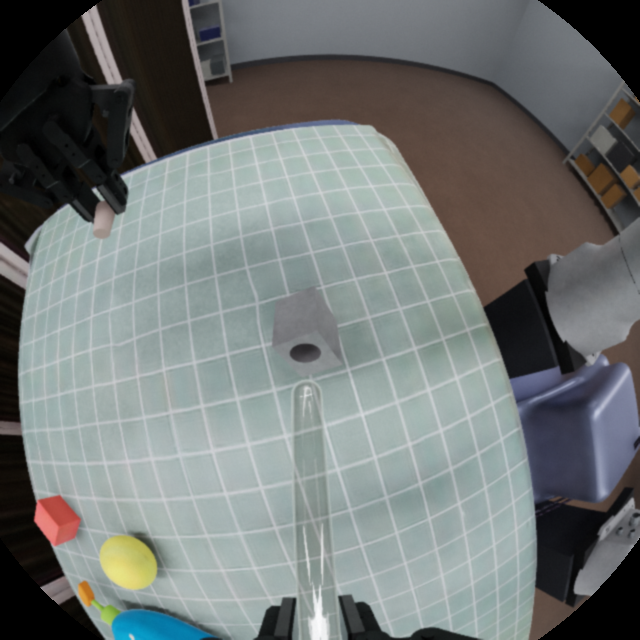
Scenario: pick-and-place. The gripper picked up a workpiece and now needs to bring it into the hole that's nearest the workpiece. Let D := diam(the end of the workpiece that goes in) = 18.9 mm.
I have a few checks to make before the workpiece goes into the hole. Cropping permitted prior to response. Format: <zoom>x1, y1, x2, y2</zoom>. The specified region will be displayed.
<zoom>220, 330, 390, 500</zoom>
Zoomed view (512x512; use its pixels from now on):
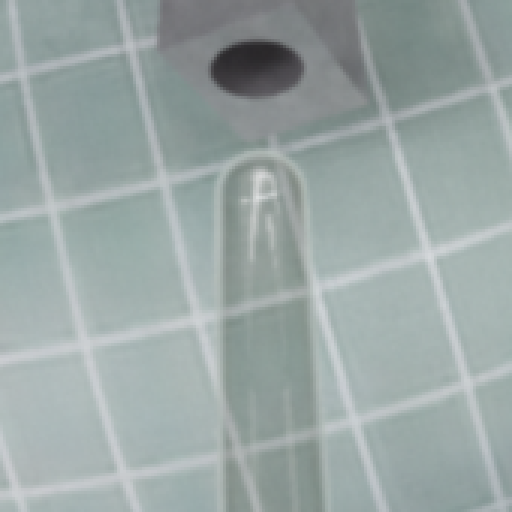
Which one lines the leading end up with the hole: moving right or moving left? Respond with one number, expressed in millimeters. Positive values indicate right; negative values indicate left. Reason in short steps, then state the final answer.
Leading end at (259, 156), hole at (257, 70)
Gap along the axis ≈ 21.1 mm
Pushed straight in, it lands at (257, 76)
Its miss has a component of 0.4 px left
Scale that way ≈ 4.45 px/mm
Offset = 0.4 / 4.45 = 0.1 mm
Answer: 0.1
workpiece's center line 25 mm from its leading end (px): (263, 264)
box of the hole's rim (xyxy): [210, 40, 304, 98]
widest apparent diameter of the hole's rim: 94 px
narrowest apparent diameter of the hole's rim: 57 px
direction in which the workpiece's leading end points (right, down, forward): [-0.06, -0.71, 0.71]
